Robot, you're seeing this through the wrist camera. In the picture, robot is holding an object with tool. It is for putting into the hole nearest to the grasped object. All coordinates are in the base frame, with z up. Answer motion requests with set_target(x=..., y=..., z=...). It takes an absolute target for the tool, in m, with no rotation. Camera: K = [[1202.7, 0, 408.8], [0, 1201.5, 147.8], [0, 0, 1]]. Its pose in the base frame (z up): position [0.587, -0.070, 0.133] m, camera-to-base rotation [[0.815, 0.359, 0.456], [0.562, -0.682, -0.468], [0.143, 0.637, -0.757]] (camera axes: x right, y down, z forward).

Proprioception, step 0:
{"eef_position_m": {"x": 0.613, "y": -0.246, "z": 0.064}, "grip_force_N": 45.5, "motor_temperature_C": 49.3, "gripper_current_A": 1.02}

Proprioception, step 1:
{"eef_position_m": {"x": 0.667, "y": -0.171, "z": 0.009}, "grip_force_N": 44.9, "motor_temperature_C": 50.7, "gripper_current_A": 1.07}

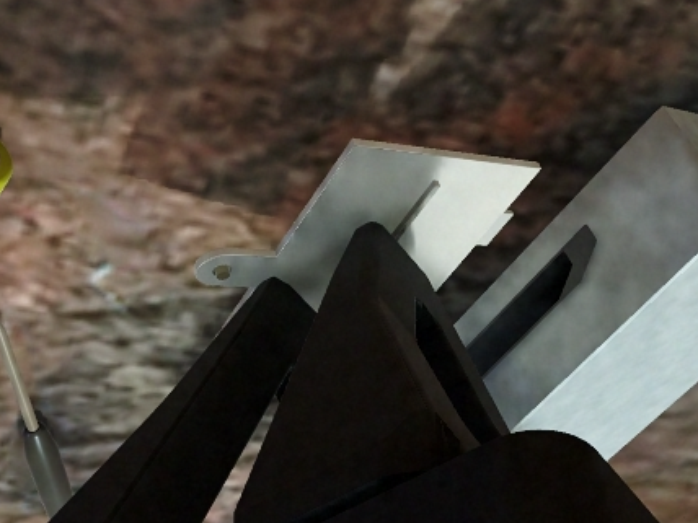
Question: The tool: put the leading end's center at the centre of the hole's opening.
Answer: set_target(x=0.674, y=-0.183, z=0.018)

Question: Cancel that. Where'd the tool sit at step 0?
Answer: {"x": 0.613, "y": -0.246, "z": 0.064}

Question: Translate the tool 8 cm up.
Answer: set_target(x=0.667, y=-0.171, z=0.089)

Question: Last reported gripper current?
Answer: 1.07 A
